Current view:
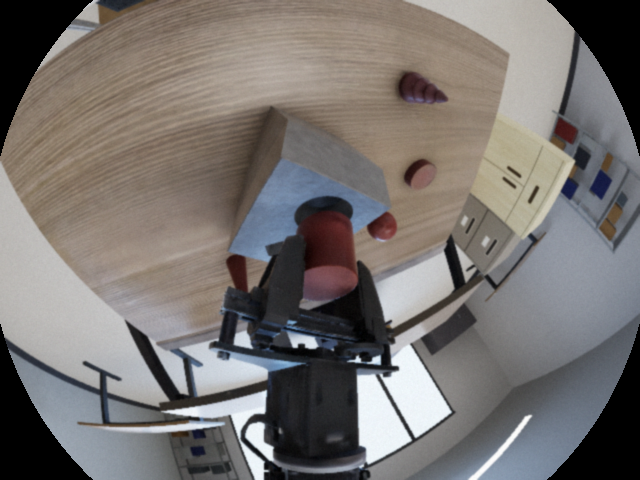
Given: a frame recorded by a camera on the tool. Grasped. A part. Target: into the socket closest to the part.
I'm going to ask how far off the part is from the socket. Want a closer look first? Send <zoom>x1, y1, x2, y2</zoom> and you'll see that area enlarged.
<zoom>230, 180, 390, 340</zoom>
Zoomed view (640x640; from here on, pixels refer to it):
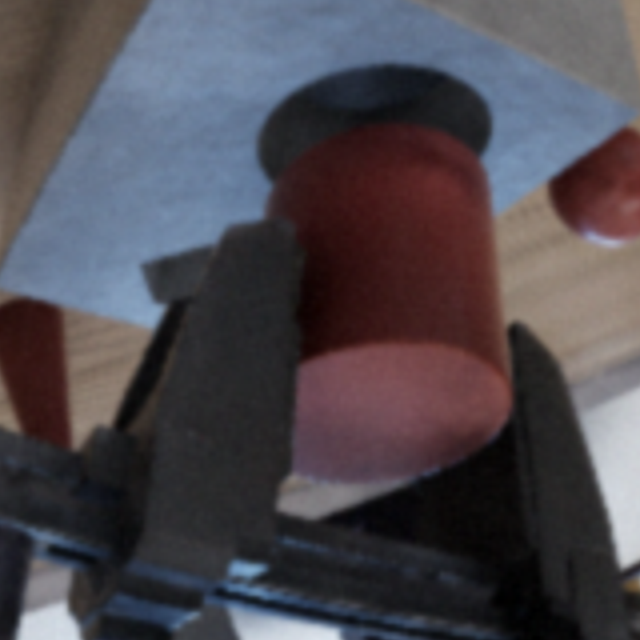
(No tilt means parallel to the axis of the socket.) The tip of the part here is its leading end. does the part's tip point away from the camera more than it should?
yes
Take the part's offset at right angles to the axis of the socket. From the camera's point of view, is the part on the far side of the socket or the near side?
The far side
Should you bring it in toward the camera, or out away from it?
In toward the camera
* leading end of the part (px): (375, 210)
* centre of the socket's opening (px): (372, 145)
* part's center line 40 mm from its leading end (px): (379, 421)
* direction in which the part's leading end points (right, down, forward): [-0.01, -0.75, 0.66]
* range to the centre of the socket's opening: 15.0 cm
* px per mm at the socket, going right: 6.1
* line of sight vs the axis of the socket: 54 deg
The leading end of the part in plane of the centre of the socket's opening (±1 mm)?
no
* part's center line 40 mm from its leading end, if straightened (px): (377, 443)
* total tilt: 12 deg
